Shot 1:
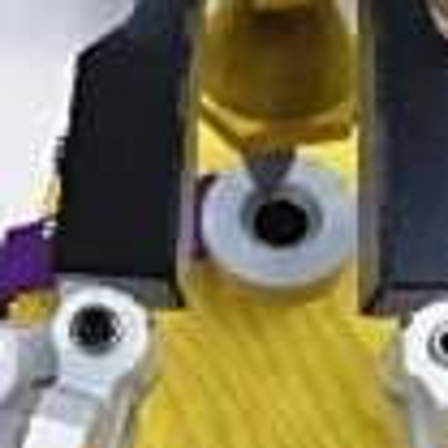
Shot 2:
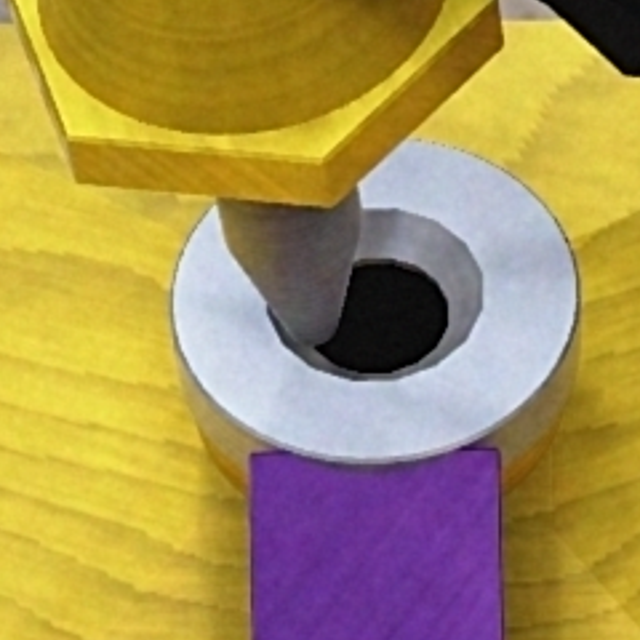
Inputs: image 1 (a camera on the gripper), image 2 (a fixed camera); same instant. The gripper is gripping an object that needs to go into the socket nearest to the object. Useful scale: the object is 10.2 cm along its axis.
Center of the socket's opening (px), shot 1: x=281, y=216
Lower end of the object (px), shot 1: x=266, y=193
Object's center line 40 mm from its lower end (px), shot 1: x=276, y=48
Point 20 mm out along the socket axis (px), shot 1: x=284, y=159
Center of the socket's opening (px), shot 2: x=374, y=293
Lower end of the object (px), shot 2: x=313, y=326
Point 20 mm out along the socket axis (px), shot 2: x=362, y=119
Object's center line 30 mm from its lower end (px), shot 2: x=259, y=55
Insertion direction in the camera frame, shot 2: [0.01, 0.61, 0.79]
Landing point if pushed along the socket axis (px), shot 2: x=313, y=331
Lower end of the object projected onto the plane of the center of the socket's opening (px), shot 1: x=266, y=194

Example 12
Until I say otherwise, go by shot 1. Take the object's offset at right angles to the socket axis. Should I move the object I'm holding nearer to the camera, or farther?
I should move it nearer.

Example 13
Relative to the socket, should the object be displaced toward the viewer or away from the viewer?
Toward the viewer

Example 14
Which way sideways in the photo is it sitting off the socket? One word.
left

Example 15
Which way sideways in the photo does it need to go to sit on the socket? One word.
right

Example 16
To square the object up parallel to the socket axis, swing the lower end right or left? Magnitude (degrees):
Right, 1.1°

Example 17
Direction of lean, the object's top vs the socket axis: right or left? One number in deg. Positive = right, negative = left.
1.1

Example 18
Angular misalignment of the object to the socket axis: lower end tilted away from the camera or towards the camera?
Towards

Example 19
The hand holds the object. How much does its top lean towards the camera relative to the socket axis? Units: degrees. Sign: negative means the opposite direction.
-3.9

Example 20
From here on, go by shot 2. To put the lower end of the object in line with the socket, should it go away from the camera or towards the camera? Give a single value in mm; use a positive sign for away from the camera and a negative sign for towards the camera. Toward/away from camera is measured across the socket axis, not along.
3.0

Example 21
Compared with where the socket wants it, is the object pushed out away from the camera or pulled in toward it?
Pulled in
